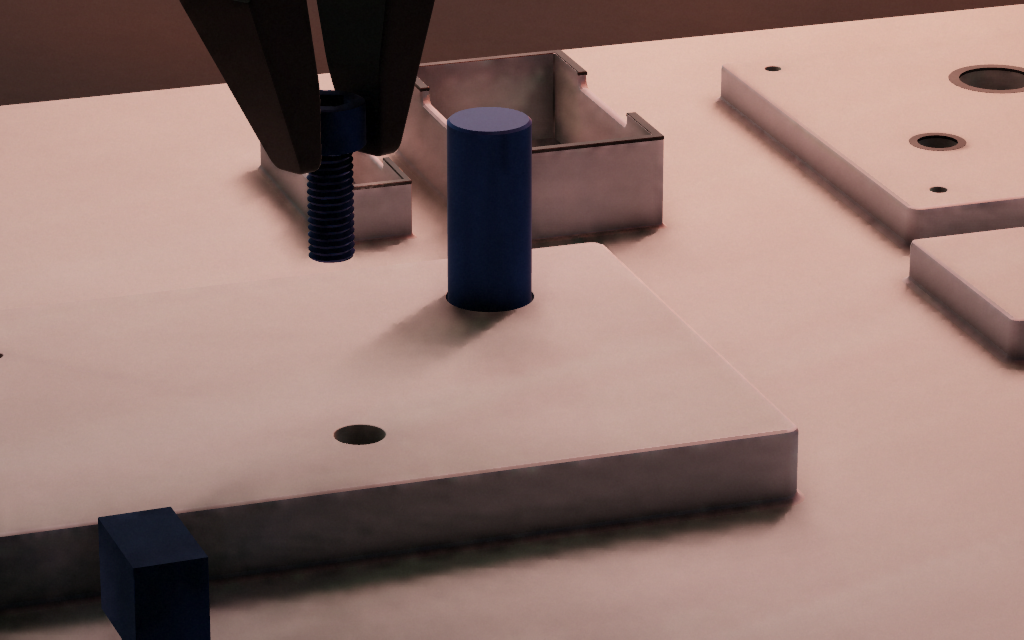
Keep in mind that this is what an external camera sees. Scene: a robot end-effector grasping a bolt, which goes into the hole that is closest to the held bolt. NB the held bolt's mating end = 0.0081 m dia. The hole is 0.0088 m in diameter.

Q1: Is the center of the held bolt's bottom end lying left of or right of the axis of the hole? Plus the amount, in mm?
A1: 4.4 mm left
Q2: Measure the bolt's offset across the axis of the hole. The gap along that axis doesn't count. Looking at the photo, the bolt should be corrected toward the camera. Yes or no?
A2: Yes
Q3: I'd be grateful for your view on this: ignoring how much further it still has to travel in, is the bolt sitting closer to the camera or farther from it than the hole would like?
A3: farther
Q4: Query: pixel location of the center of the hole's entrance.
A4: [359, 434]
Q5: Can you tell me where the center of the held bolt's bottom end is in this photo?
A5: [331, 255]
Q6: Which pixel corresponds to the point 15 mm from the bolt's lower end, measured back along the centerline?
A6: [330, 174]
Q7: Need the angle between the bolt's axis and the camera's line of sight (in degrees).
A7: 70
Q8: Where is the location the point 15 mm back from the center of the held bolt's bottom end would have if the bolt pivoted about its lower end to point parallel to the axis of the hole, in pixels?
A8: [330, 174]
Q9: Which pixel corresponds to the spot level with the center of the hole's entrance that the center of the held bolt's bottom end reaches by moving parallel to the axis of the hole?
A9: [334, 426]
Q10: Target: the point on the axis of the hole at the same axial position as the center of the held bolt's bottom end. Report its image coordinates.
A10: [357, 262]
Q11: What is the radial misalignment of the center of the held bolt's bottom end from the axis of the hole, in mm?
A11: 5.8
